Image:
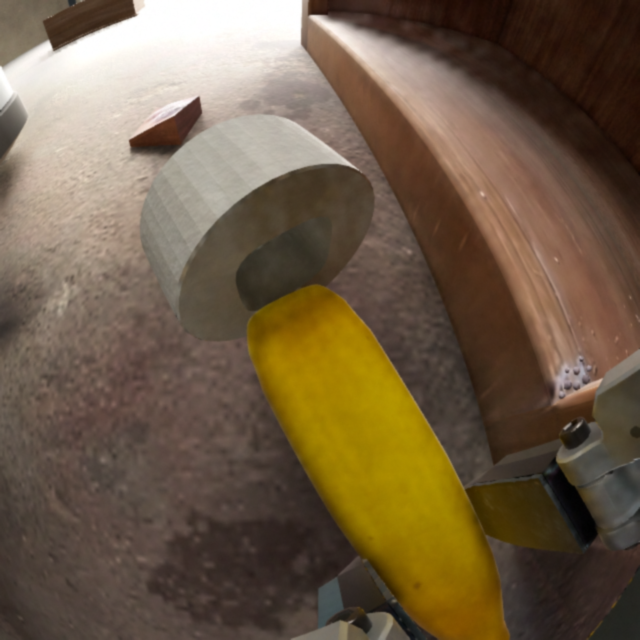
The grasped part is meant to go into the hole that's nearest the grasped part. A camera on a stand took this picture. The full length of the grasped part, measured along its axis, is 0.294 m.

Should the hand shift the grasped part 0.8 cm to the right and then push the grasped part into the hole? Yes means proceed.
No. Tilt the grasped part's rear end 8.5° to the right and 4.7° nearer to the camera, pivoting on its leading end. Then make that move, and guide it straight in.
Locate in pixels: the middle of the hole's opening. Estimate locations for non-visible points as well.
(287, 267)
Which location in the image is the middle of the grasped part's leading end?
(283, 308)
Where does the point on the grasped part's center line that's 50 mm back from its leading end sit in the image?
(374, 468)
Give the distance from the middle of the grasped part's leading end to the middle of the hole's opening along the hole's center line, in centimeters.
0.9 cm
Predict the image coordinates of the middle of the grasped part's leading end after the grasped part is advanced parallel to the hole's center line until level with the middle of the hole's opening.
(265, 284)
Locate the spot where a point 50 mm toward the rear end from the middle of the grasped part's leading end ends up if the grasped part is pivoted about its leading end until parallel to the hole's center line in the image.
(400, 456)
